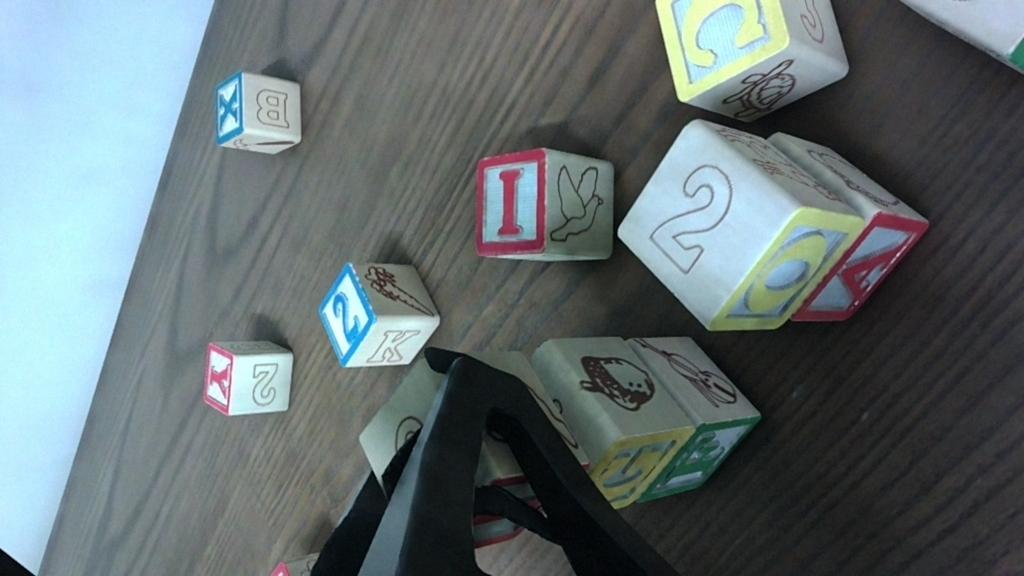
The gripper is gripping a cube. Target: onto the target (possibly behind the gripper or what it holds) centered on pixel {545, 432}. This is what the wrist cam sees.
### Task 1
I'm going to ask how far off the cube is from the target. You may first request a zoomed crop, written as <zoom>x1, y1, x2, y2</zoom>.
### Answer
<zoom>380, 216, 740, 576</zoom>
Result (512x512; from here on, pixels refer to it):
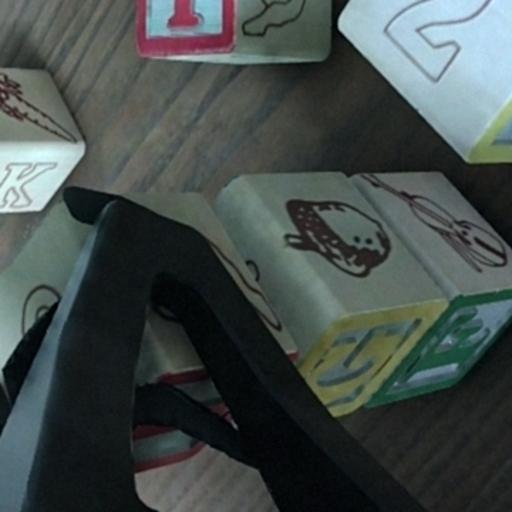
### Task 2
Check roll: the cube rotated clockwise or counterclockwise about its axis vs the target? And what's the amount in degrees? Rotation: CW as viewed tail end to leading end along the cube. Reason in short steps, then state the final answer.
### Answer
Across its leading end, its midline runs from (156, 249) to (247, 407)
Matched to the target, that would run from (151, 255) to (252, 402)
So it's rolled about 5° clockwise
Answer: Clockwise, 5°
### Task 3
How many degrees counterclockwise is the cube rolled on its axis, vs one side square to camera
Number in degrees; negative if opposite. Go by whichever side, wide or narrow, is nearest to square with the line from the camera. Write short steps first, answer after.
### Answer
Across its leading end, its midline runs from (156, 249) to (247, 407)
Square to the camera, that would run from (187, 230) to (212, 423)
So it's rolled about 30° counterclockwise
Answer: 30
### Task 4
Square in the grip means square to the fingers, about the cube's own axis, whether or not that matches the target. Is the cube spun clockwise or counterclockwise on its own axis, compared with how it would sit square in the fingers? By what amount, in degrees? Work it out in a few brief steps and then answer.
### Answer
Across its leading end, its midline runs from (156, 249) to (247, 407)
Square in the fingers, that would run from (156, 249) to (246, 408)
So it's rolled about 1° counterclockwise
Answer: Counterclockwise, 1°
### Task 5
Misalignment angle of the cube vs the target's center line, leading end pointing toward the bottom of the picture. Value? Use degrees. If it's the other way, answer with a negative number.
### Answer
1
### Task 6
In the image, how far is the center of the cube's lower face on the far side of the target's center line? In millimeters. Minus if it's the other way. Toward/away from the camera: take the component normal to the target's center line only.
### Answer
1.7
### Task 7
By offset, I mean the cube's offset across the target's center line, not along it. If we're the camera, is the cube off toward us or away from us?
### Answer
away from us
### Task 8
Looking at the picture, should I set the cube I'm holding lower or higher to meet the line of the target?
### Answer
higher
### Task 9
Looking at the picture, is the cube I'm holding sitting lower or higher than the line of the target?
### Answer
lower
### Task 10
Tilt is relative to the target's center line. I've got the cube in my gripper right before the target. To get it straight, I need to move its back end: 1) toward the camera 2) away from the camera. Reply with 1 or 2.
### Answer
2
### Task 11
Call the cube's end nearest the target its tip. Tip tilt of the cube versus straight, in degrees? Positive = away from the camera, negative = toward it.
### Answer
+4°
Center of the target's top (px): (234, 307)
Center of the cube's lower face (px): (199, 325)
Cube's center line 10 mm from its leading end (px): (155, 331)
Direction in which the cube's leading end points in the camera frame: [0.68, 0.05, 0.73]
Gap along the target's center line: 6.6 mm
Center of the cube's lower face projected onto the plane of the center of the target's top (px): (229, 320)
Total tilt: 4°
